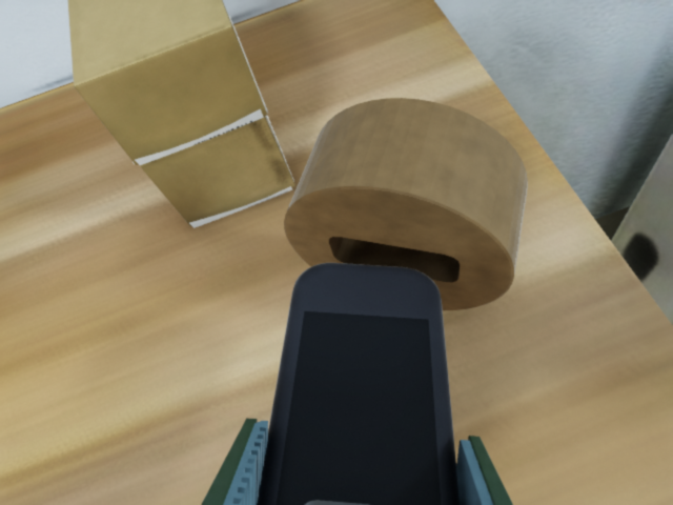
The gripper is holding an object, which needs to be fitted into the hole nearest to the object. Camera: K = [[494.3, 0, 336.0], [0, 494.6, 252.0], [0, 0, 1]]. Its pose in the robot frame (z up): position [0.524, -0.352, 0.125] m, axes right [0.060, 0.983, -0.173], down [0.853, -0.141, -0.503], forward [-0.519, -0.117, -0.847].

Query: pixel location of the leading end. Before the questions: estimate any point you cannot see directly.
[366, 277]
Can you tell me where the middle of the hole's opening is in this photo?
[392, 259]
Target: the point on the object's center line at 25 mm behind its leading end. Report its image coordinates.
[364, 323]
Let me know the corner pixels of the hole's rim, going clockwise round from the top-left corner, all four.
[326, 234], [460, 257], [458, 284], [335, 261]
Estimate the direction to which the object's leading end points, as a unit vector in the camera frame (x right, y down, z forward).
[0.07, -0.72, 0.69]
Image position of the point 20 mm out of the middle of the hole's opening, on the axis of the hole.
[382, 295]
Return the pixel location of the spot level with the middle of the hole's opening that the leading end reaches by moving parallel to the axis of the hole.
[378, 237]
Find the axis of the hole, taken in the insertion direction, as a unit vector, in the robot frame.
[-0.94, 0.35, 0.00]
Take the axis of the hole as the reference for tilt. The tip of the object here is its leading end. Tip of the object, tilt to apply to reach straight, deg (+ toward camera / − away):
17°
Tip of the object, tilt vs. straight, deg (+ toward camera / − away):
-17°
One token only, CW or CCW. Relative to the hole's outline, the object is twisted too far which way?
CW
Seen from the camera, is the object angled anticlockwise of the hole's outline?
No
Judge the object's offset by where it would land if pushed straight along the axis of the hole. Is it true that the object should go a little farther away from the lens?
Yes
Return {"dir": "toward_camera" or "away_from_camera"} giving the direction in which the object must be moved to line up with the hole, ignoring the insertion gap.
{"dir": "away_from_camera"}
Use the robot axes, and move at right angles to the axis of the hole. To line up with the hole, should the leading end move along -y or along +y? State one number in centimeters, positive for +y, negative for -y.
+0.47
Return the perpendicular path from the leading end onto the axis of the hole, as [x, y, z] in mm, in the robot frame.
[1.8, 4.7, -19.5]
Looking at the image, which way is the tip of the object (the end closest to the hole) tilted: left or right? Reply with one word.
left
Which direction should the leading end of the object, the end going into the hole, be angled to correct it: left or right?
right
